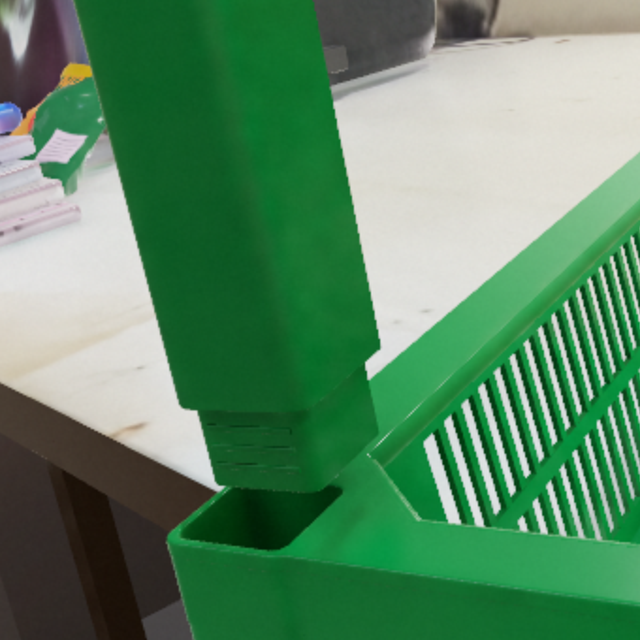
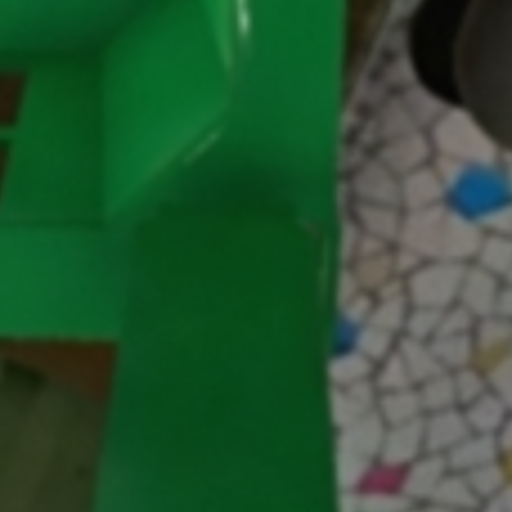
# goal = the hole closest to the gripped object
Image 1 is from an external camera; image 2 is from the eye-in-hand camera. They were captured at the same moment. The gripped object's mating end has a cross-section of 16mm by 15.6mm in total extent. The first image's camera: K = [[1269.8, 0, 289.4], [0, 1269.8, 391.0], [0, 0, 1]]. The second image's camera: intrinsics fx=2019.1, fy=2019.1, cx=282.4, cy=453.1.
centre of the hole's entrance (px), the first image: (261, 513)
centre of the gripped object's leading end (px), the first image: (296, 460)
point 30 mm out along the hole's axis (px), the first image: (210, 288)
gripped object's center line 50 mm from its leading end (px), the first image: (202, 54)
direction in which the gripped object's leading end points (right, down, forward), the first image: [0.21, 0.91, 0.35]
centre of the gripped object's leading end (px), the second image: (229, 267)
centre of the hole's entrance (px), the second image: (256, 287)
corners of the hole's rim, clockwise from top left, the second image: (187, 219), (329, 223), (323, 354), (186, 350)
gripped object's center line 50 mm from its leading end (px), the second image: (223, 467)
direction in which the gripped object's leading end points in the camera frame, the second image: [-0.01, -0.44, 0.90]
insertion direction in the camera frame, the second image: [-0.01, -0.42, 0.91]
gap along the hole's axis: 6.1 mm
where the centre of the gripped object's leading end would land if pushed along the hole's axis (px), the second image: (229, 249)
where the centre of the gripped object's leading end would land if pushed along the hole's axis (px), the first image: (305, 504)

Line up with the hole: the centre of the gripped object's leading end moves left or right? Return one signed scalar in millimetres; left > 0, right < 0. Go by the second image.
-3.2

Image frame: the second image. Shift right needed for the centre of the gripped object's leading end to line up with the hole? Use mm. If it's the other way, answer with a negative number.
3.2

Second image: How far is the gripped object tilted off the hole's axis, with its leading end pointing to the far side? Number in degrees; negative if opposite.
-1.0

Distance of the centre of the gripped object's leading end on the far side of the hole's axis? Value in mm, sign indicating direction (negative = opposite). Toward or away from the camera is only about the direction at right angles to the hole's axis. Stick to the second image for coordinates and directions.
-4.6

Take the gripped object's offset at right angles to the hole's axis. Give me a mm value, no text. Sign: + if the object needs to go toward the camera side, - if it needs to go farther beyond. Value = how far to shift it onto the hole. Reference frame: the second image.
-4.6
